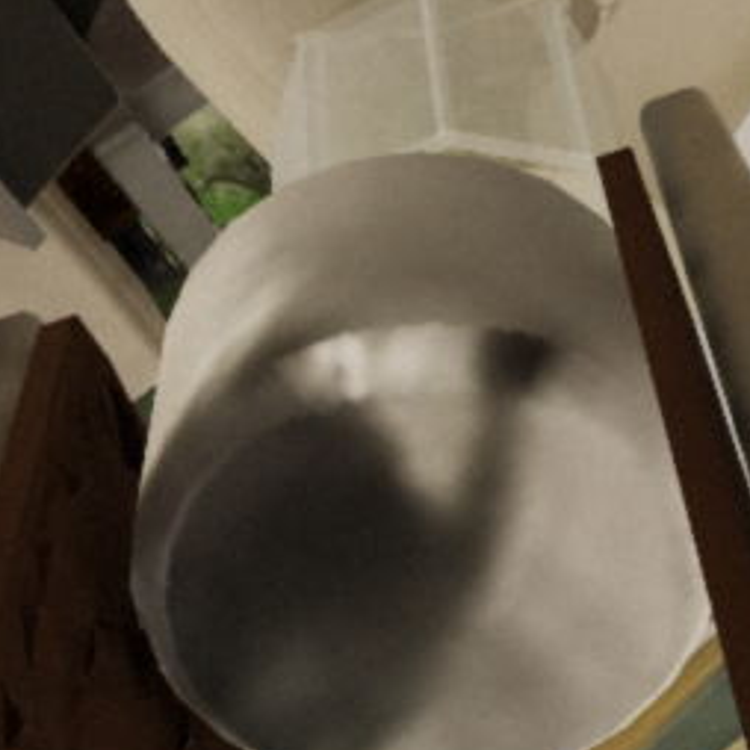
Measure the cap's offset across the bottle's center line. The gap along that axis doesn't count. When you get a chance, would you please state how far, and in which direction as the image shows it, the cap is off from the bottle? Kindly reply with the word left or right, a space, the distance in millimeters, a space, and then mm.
left 3.5 mm

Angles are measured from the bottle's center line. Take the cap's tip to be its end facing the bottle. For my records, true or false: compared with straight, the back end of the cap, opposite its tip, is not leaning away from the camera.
True

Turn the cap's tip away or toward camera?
toward

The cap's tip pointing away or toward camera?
away

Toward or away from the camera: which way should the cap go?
Away from the camera
